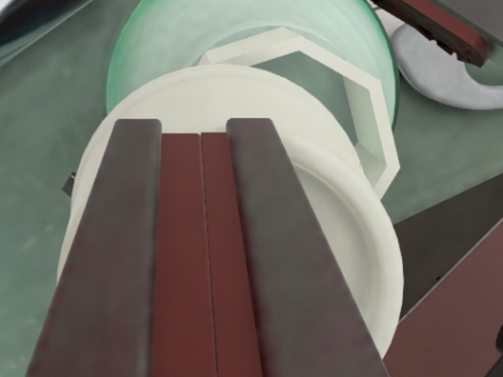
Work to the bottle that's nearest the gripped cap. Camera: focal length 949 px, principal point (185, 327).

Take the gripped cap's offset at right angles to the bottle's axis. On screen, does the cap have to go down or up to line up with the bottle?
Up
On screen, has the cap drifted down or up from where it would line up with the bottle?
Down
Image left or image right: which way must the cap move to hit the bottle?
Image right
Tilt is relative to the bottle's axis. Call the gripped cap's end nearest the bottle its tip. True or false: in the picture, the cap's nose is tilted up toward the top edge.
True
